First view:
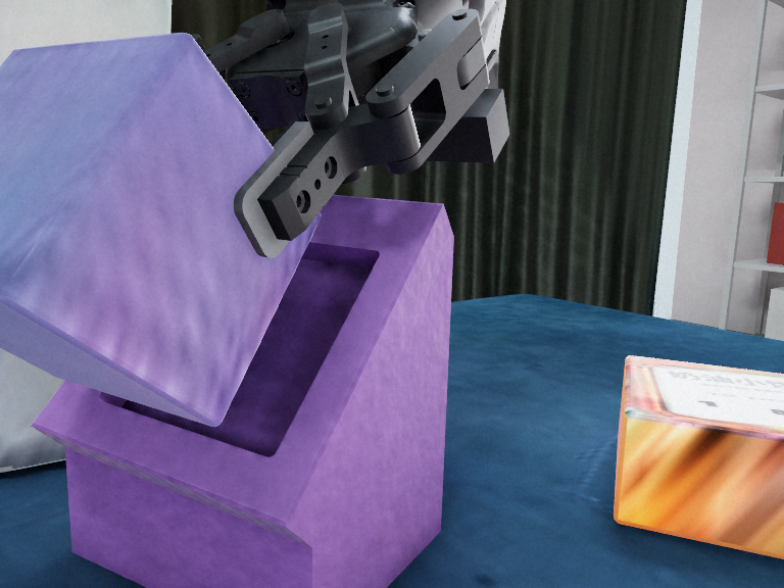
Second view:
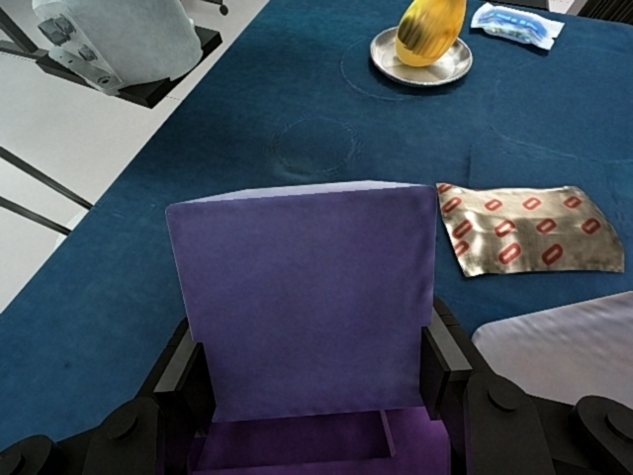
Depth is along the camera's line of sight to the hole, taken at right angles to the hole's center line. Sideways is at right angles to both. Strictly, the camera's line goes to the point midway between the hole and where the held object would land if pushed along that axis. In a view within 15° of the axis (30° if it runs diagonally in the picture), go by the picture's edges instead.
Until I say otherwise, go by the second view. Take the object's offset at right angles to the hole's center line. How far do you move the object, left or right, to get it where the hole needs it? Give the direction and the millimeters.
12 mm left

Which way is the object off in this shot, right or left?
It's off to the right.

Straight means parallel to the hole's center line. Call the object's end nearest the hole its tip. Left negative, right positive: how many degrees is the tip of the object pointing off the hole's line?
-2°

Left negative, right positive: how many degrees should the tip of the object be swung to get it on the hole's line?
2°

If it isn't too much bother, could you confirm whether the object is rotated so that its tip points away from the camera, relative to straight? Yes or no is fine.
No

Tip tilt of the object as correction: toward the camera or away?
As correction, the tip should be tilted 7° away from the camera.

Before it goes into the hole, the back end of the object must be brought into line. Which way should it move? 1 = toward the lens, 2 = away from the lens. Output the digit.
1
